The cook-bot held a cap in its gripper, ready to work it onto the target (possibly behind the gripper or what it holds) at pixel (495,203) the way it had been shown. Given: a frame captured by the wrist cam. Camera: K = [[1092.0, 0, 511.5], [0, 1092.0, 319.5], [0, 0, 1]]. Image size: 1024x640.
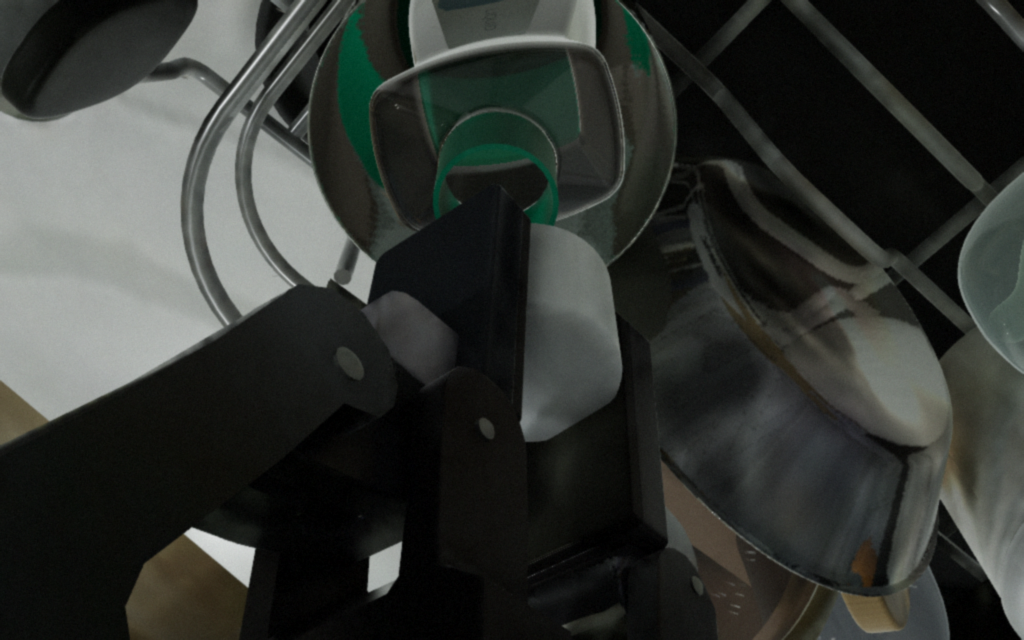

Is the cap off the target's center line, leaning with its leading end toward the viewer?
Yes

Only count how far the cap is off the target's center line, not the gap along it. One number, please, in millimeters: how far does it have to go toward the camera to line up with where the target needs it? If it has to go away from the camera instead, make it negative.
+1.8 mm

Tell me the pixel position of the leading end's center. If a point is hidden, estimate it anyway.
[527, 293]

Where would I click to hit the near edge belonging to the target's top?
[495, 143]

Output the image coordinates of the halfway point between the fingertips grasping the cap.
[525, 297]

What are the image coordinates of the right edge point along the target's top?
[559, 203]

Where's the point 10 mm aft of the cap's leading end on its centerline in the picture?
[529, 338]

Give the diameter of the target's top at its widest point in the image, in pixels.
126

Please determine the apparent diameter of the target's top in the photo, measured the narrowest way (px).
115

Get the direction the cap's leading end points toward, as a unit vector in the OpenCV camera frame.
[-0.02, -0.61, 0.79]

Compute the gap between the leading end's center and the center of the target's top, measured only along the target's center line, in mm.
27.5

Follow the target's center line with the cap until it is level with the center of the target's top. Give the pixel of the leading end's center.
[524, 213]

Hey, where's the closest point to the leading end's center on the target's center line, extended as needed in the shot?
[493, 282]

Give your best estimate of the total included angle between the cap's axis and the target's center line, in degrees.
8
